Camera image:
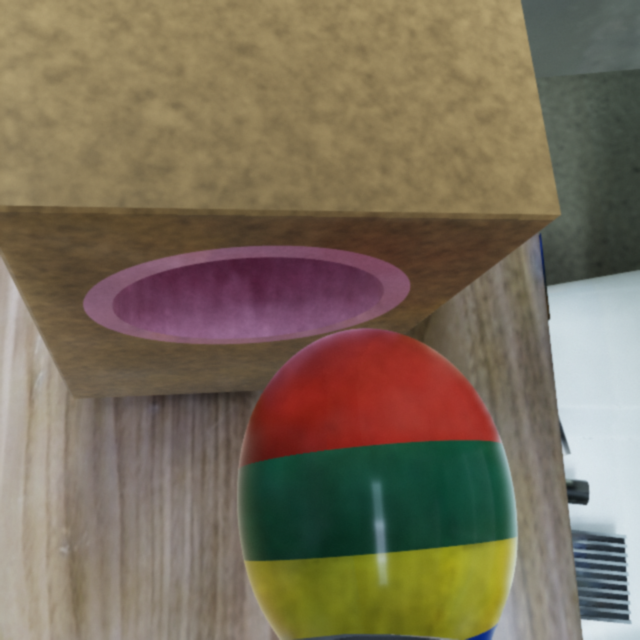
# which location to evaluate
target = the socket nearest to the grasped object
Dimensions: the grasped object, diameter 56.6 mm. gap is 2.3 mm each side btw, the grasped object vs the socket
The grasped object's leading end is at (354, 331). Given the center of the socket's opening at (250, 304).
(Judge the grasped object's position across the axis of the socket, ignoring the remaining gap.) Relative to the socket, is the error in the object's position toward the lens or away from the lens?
Toward the lens
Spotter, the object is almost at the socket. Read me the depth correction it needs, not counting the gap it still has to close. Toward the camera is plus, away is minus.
-5 mm
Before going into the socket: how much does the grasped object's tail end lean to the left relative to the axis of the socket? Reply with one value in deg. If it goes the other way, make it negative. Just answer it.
-1
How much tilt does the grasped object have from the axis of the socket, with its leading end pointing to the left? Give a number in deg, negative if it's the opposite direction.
1
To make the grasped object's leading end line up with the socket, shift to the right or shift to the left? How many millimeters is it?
left, 23 mm
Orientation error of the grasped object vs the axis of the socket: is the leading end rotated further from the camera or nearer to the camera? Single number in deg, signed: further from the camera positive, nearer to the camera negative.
-1
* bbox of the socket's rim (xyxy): [112, 257, 383, 338]
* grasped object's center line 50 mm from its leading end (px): (382, 569)
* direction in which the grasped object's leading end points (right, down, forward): [-0.10, -0.96, 0.24]
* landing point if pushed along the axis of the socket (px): (349, 290)
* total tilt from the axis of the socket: 2°
